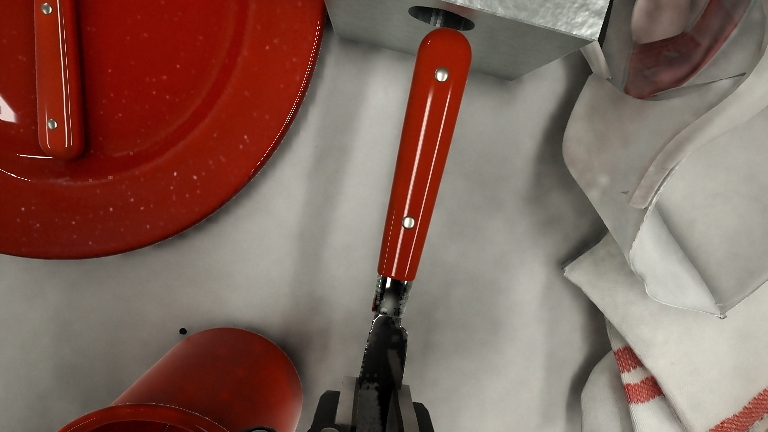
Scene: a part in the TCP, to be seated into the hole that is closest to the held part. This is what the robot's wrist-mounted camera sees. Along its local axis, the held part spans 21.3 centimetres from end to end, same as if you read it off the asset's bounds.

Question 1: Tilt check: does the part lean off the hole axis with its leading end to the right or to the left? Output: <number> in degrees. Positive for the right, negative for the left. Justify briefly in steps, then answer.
Leading end at (450, 29)
50 mm back along its center line: (417, 173)
If it were straight, that would be at (414, 173)
The difference has a component of 3.3 px to the right
At about 2.81 px/mm, that's 3.3 / 2.81 = 1.2 mm
Its tail end leans asin(1.2 / 50) = 1° that way, so its leading end points to the left
Final answer: -1

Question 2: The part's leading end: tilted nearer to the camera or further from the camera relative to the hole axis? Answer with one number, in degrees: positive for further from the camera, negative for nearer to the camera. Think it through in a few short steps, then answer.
If it were straight, the part would be seen about 72° from end-on
It's seen about 68° from end-on
Its tail end leans 72 - 68 = 4° nearer to the camera, so its leading end points further from the camera
Final answer: 4

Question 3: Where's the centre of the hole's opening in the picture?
(441, 18)

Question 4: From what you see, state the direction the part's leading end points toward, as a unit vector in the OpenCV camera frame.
[0.21, -0.97, -0.10]

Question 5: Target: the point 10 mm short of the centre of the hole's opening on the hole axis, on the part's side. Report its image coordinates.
(433, 49)

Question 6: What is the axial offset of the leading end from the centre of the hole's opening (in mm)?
2.5

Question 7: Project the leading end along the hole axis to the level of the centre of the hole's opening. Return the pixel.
(452, 21)
